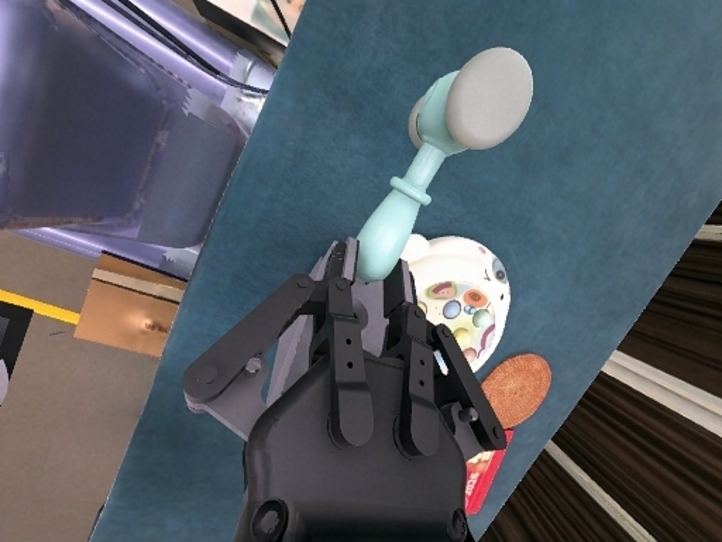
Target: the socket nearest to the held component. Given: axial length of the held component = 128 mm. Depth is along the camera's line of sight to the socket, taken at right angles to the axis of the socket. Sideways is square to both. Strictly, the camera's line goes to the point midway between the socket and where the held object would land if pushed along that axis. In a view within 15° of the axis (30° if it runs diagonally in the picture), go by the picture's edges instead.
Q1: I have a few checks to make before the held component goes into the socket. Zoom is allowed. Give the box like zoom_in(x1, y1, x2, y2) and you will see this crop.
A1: zoom_in(220, 100, 470, 350)
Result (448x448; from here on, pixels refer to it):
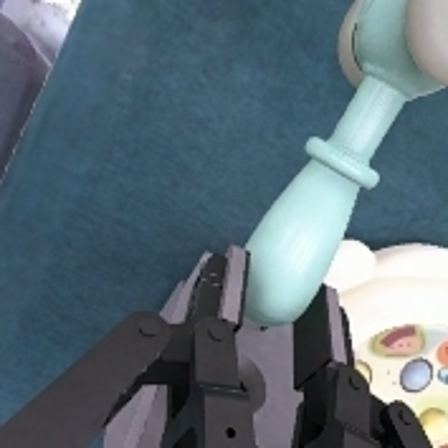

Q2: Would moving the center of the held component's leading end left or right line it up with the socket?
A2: Right

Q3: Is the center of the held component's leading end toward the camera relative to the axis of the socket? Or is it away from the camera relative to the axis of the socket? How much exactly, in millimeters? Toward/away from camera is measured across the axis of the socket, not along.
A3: Away, 0.1 mm

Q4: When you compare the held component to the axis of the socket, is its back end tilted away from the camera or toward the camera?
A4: Away
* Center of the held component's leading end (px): [251, 320]
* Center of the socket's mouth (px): [232, 380]
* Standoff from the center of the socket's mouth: 34.0 mm
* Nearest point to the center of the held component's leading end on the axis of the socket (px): [271, 338]
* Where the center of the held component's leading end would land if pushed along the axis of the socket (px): [214, 364]
